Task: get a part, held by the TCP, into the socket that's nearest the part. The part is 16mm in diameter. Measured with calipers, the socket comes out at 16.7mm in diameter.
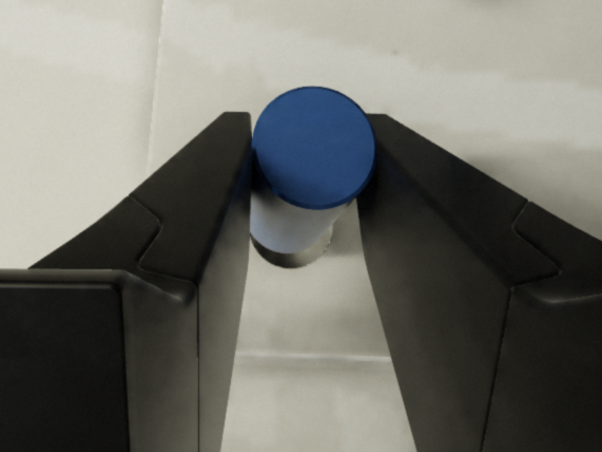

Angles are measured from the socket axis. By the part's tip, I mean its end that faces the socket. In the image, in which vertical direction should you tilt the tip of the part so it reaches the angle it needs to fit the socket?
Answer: Down
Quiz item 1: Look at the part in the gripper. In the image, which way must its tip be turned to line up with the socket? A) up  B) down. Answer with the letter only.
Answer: B
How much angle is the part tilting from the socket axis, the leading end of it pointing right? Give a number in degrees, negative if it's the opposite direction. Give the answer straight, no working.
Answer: -6
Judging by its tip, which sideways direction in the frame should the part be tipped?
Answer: Right
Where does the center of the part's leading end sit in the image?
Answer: (286, 209)
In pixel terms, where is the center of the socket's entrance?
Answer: (290, 225)
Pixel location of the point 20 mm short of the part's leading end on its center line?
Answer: (295, 189)
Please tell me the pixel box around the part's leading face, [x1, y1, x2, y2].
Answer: [243, 167, 329, 253]
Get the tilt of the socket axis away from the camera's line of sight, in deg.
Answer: 12
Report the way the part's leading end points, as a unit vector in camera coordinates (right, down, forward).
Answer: [-0.03, 0.37, 0.93]
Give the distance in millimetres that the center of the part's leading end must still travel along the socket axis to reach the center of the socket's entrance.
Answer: Hard to tell when looking along the axis: probably 6 to 23 mm. A side view would settle it.
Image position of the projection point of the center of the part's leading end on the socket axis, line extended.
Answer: (288, 210)
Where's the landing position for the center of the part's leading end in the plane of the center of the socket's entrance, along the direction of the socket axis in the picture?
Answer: (288, 224)
